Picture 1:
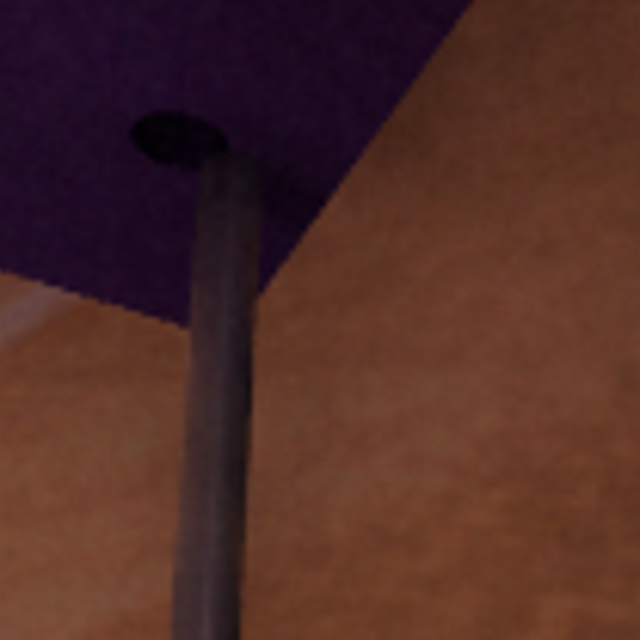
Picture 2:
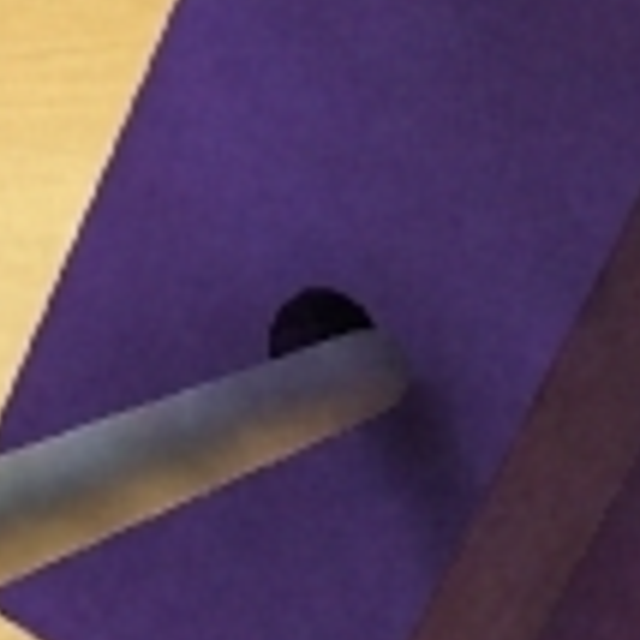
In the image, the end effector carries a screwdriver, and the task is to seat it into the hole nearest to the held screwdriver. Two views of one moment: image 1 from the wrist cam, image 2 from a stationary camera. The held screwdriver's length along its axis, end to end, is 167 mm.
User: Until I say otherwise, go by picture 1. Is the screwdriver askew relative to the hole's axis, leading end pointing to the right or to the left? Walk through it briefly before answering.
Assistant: Leading end at [231, 163]
30 mm back along its center line: [213, 531]
If it were straight, that would be at [159, 527]
The difference has a component of 54.4 px to the right
At about 14.9 px/mm, that's 54.4 / 14.9 = 3.7 mm
Its back end leans asin(3.7 / 30) = 7° that way, so its leading end points to the left
=> left

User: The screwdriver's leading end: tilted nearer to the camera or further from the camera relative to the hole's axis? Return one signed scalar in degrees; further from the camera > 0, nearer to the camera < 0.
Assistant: +1

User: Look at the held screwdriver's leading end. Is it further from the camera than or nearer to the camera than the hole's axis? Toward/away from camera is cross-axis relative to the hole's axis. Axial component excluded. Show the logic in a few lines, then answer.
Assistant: Picture 1: leading end at [231, 163], hole at [180, 141]
Picture 2: leading end at [376, 368], hole at [324, 353]
Let g be the gap along the axis, d the offset away from picture 1's camera, and s the offset to the right in picture 1
s ≈ 4.0 mm
In picture 1 it looks 0.9 mm out along the axis: 0.83 g + 0.55 d - 0.01 s = 0.9
In picture 2 it looks 1.5 mm across the axis (down is positive): 0.85 d + 0.53 s = 1.5
Solving: g = 1.6 mm, d = -0.7 mm
=> nearer

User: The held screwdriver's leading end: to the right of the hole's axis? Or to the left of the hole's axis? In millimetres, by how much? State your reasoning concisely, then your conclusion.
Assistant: Leading end at [231, 163], hole at [180, 141]
Gap along the axis ≈ 1.6 mm
Pushed straight in, it lands at [234, 146]
Its miss has a component of 54.6 px to the right
Scale that way ≈ 13.61 px/mm
Offset = 54.6 / 13.61 = 4.0 mm
=> right, 4.0 mm
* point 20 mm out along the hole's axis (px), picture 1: [130, 373]
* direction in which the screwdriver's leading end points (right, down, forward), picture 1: [0.05, -0.85, 0.53]
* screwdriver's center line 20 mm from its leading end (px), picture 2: [246, 423]
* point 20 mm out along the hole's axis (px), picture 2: [145, 396]
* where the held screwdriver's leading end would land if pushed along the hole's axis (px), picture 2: [388, 365]
